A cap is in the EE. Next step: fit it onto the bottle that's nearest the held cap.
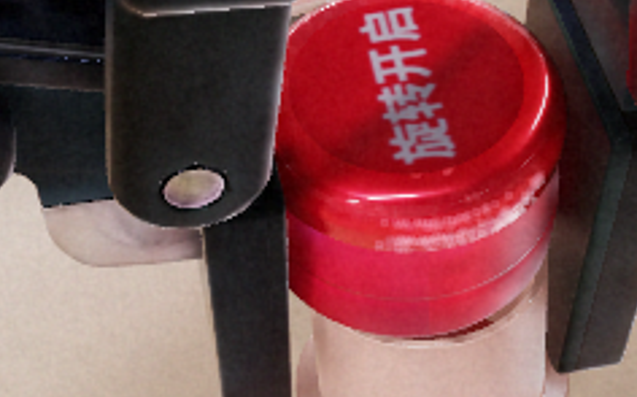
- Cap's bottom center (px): [403, 217]
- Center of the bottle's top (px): [424, 256]
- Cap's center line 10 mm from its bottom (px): [404, 151]
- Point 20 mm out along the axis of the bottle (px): [418, 92]
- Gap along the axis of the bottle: 3.7 mm
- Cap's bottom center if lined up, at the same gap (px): [423, 228]
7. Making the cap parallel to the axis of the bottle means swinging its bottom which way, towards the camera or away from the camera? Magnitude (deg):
11° towards
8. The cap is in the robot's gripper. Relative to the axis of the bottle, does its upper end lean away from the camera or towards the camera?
Towards
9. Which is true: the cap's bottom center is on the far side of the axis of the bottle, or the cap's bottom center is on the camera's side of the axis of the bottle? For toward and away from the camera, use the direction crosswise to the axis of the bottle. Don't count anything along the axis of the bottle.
Far side
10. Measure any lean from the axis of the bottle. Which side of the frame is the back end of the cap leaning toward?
Right
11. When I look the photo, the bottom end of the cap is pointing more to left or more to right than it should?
left
